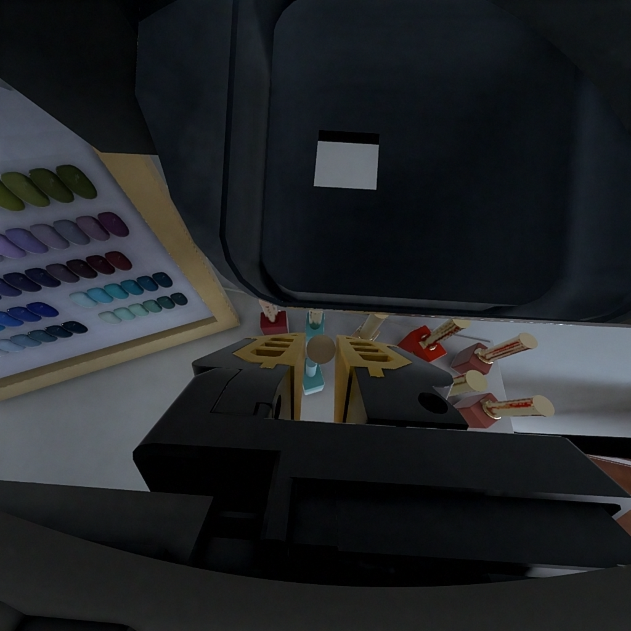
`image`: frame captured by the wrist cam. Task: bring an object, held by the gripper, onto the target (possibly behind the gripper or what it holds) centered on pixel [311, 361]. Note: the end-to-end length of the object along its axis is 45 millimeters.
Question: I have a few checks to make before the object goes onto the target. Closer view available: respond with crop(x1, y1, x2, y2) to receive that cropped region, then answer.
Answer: crop(270, 310, 370, 410)
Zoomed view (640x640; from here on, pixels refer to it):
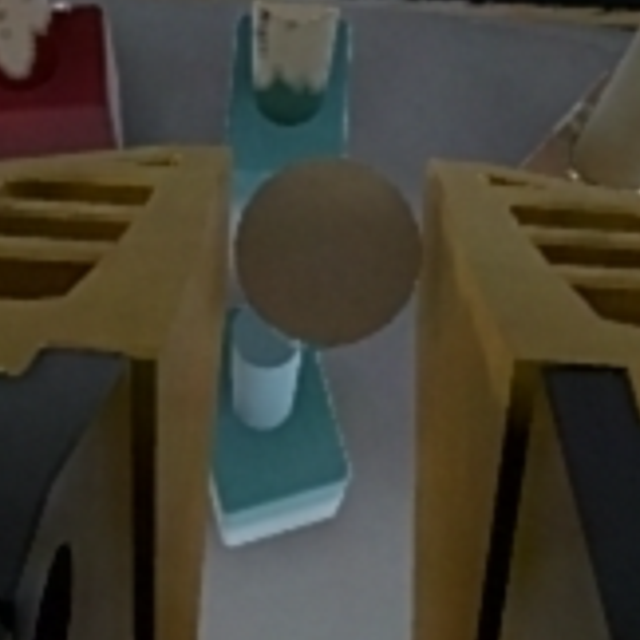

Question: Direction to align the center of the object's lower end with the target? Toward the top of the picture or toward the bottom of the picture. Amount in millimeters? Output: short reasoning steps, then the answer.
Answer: Lower end at [314, 293], target at [267, 333]
Gap along the axis ≈ 27.2 mm
Pushed straight on, it lands at [303, 356]
Its miss has a component of 22.2 px toward the bottom of the picture
Scale that way ≈ 7.65 px/mm
Offset = 22.2 / 7.65 = 2.9 mm
Answer: 2.9 mm up

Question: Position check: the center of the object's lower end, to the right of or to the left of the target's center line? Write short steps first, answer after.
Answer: Lower end at [314, 293], target at [267, 333]
Gap along the axis ≈ 27.2 mm
Pushed straight on, it lands at [303, 356]
Its miss has a component of 36.2 px right
Scale that way ≈ 7.69 px/mm
Offset = 36.2 / 7.69 = 4.7 mm
Answer: right

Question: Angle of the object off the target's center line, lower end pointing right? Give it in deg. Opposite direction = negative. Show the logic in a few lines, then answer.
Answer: Lower end at [314, 293]
30 mm back along its center line: [322, 267]
If it were straight, that would be at [332, 195]
The difference has a component of 10.1 px left
At about 11.11 px/mm, that's 10.1 / 11.11 = 0.9 mm
Its top leans asin(0.9 / 30) = 2° that way, so its lower end points right
Answer: +2

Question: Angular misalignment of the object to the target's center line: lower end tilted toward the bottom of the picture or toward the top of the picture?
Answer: up

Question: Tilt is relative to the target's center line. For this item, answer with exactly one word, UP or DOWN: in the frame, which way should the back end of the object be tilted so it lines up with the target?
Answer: UP

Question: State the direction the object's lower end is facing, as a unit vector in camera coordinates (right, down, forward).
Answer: [-0.01, 0.27, 0.96]

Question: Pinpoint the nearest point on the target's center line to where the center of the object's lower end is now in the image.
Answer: [272, 268]
